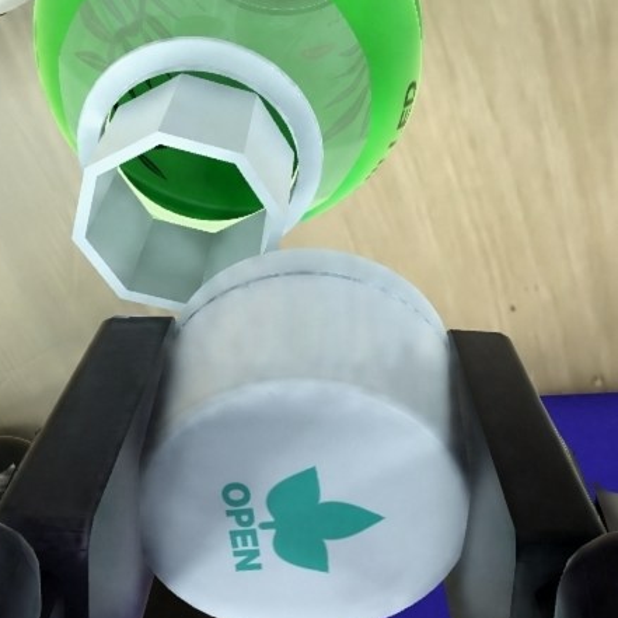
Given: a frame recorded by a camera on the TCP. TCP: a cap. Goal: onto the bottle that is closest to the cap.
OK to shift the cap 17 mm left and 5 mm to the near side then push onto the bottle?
Yes. It's already straight, so go ahead.
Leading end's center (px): (310, 368)
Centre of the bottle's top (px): (178, 229)
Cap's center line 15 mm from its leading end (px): (304, 473)
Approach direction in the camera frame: [-0.03, -0.48, 0.88]
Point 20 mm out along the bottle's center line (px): (144, 337)
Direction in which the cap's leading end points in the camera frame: [-0.03, -0.46, 0.89]
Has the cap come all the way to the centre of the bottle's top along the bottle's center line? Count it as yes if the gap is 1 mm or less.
No
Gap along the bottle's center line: 15 mm
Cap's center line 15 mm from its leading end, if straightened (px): (305, 476)
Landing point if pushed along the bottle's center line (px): (315, 285)
